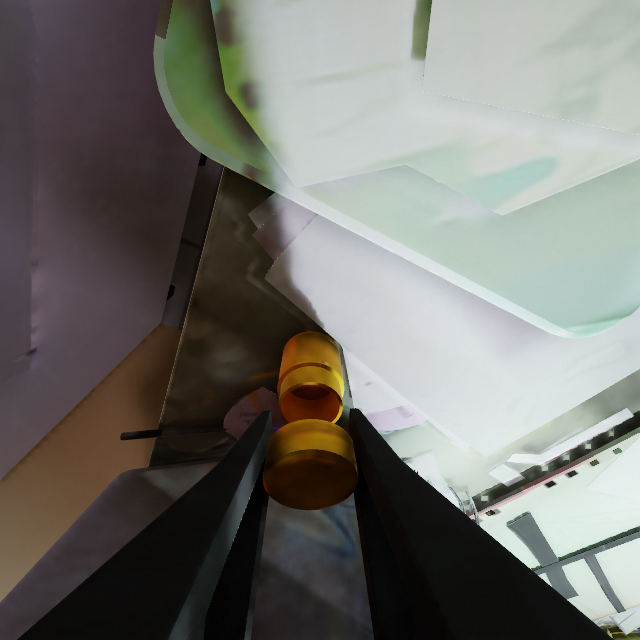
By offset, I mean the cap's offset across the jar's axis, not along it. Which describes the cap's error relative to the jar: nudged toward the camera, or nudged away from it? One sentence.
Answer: It's nudged away from the camera.

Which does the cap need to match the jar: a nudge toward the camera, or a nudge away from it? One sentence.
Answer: It needs a nudge toward the camera.
